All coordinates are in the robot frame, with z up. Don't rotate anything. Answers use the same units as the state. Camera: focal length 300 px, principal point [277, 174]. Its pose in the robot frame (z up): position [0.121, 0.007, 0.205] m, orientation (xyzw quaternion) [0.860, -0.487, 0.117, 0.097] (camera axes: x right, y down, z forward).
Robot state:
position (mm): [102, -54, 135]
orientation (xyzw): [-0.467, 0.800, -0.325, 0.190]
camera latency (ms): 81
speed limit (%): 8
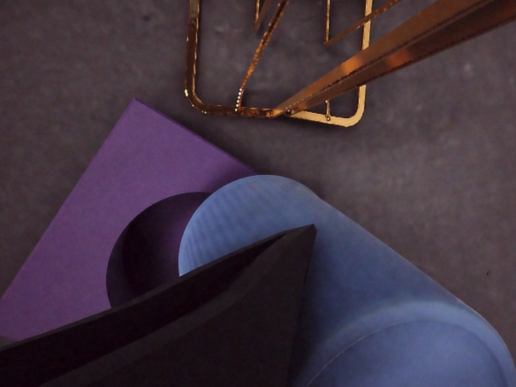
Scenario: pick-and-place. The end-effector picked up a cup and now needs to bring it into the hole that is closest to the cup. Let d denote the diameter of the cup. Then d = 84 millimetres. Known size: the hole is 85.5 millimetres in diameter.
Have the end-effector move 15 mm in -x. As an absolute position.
[87, -54, 135]
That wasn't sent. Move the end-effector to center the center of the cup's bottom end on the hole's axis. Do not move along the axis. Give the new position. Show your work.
Now at [102, -54, 135]
Move by [-26, 23, 0]
x: 102 - 26 = 76
y: -54 + 23 = -31
z: 135 + 0 = 135
Answer: [76, -31, 135]
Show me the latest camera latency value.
81 ms
